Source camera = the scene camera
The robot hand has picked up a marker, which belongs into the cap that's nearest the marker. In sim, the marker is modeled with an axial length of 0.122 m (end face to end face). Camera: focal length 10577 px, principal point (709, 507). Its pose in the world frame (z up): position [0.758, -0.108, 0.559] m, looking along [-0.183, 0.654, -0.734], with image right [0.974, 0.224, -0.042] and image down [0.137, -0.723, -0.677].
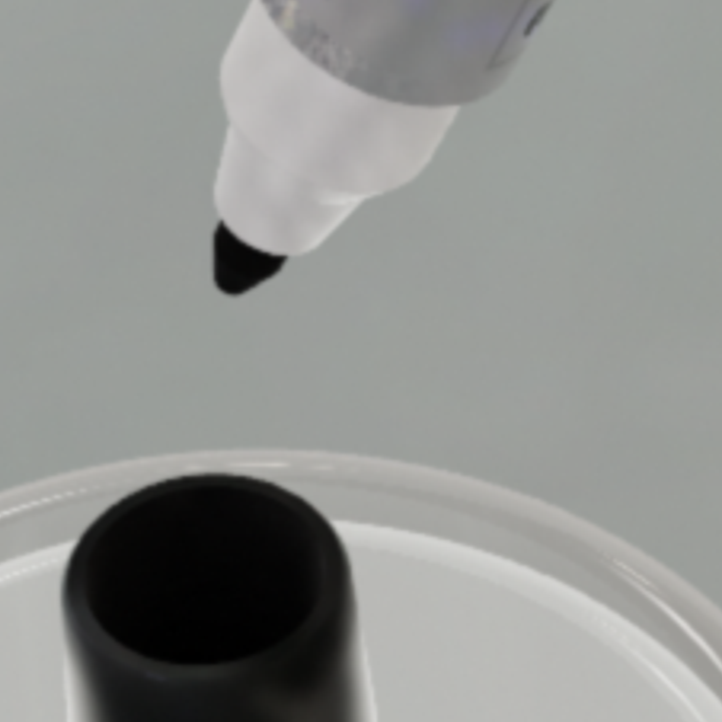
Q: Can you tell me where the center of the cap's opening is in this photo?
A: (205, 575)
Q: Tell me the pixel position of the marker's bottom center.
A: (227, 286)
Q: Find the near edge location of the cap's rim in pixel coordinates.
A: (215, 665)
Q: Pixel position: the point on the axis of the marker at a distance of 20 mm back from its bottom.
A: (359, 47)
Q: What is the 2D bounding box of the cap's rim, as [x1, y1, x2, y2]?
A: [84, 487, 326, 665]
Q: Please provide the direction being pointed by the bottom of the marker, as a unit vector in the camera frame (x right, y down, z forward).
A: [-0.38, 0.63, 0.68]
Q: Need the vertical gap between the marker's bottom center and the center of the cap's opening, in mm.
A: 13.9 mm
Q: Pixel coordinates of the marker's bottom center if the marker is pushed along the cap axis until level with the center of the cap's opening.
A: (246, 459)
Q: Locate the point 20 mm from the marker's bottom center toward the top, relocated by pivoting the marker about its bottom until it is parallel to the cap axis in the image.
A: (199, 27)
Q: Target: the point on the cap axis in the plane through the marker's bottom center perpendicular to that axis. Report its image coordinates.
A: (185, 402)
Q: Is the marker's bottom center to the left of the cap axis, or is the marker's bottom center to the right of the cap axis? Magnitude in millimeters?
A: Right, 3.0 mm
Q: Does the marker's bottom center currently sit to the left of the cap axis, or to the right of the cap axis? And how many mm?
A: Right, 3.0 mm
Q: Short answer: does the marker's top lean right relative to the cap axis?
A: Yes
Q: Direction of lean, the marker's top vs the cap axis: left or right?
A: Right
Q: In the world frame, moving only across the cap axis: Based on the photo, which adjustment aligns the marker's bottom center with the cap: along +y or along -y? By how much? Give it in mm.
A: -y, 8.9 mm
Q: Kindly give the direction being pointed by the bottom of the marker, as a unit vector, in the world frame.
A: [-0.41, -0.10, -0.91]
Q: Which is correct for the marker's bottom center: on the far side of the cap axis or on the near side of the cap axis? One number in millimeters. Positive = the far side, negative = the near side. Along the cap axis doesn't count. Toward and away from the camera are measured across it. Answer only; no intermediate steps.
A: +8.4
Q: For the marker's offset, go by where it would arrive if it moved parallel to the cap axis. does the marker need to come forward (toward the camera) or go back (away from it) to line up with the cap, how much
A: forward, 8.4 mm
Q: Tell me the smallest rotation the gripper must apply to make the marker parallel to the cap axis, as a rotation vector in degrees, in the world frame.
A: [6, -24, 0]
